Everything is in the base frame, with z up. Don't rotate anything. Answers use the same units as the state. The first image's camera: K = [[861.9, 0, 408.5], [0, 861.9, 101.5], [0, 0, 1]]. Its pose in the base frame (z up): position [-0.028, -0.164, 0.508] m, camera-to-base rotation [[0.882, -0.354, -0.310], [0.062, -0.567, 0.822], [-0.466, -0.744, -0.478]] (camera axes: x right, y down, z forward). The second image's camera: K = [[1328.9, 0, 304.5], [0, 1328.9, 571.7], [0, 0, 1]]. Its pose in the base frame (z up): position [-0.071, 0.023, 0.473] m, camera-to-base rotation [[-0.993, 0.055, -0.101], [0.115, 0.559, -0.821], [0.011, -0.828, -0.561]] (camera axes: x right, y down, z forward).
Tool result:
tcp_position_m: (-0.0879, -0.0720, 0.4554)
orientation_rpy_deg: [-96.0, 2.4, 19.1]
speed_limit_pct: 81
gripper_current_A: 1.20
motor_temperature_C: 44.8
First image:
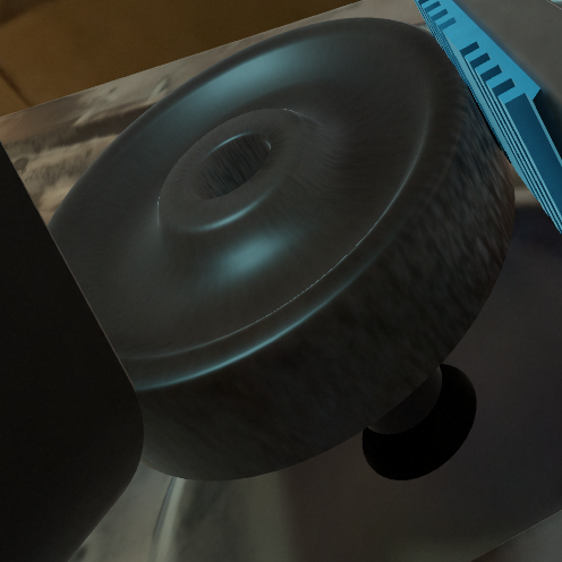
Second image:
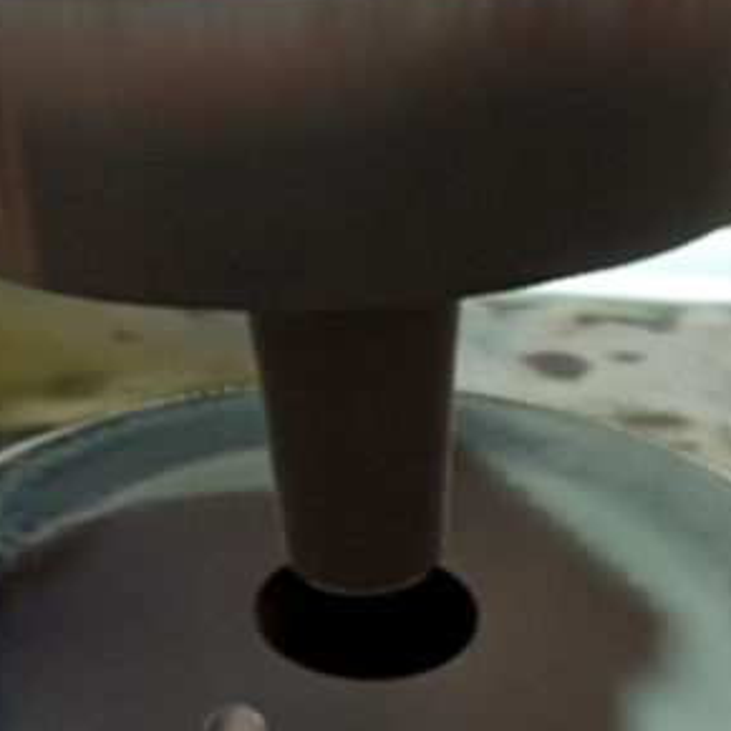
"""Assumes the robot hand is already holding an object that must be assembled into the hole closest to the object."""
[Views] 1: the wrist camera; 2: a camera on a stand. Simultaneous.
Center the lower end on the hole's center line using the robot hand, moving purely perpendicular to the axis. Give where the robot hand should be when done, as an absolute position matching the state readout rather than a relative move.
(-0.0882, -0.0723, 0.4554)
